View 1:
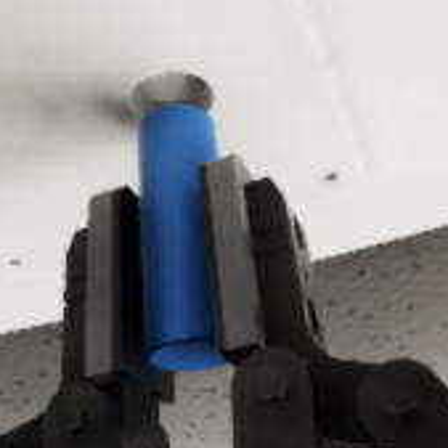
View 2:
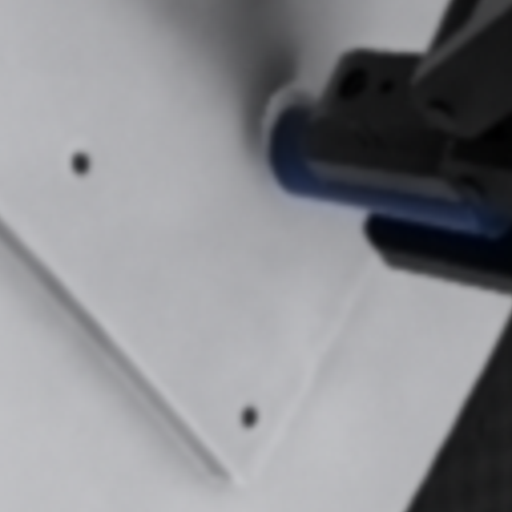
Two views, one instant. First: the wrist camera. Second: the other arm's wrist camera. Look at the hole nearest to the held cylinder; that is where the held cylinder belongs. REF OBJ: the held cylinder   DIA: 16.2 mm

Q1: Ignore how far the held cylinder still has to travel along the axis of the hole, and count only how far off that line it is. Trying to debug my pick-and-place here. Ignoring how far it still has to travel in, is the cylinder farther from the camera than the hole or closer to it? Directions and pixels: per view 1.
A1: Farther
